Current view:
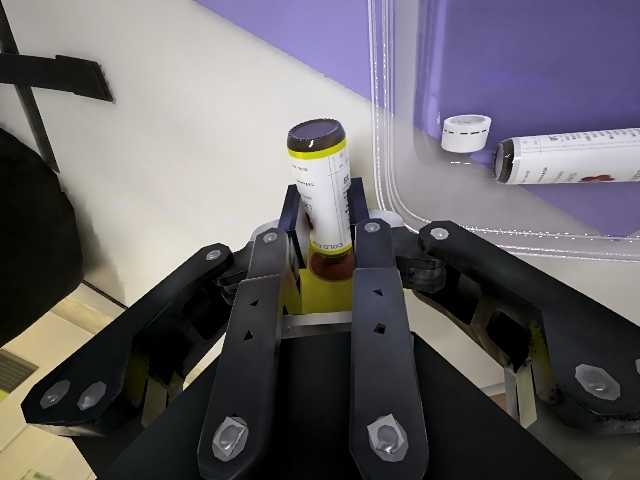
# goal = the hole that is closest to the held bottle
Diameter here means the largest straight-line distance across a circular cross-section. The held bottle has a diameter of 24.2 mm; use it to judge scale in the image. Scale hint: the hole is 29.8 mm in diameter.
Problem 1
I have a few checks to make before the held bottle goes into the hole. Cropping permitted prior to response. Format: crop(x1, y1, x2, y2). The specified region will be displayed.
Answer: crop(180, 70, 450, 340)
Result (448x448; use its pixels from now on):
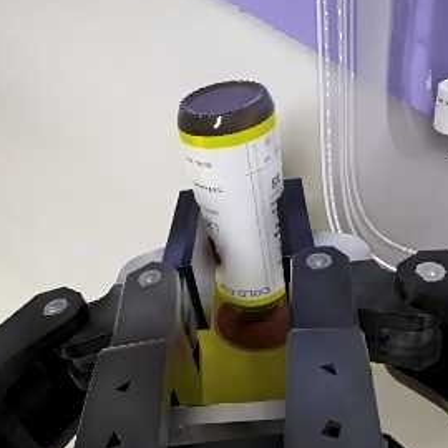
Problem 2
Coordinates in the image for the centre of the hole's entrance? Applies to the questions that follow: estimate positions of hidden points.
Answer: (260, 316)
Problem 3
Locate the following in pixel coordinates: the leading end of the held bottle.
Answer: (258, 302)
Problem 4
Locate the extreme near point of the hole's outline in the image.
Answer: (264, 348)
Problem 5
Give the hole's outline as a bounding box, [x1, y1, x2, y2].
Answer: [217, 289, 304, 348]
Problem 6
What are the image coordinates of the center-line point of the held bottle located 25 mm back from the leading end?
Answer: (248, 245)
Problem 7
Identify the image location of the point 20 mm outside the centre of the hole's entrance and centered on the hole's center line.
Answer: (253, 269)
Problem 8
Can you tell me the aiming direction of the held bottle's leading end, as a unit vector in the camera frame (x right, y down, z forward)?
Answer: [0.16, 0.72, 0.68]
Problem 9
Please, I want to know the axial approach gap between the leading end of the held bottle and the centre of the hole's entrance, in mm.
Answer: 3.2
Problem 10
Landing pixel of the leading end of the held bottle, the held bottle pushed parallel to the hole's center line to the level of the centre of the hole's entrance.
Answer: (259, 309)
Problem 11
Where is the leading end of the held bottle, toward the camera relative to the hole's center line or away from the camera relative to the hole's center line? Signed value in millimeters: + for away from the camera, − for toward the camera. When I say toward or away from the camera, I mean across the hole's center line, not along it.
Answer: 4.0
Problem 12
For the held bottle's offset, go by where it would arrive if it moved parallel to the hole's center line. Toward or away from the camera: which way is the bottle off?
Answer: Away from the camera
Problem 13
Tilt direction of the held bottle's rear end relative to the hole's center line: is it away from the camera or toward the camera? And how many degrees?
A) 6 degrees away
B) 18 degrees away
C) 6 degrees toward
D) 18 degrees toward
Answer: C
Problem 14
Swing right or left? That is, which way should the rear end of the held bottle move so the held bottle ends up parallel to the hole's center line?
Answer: Right
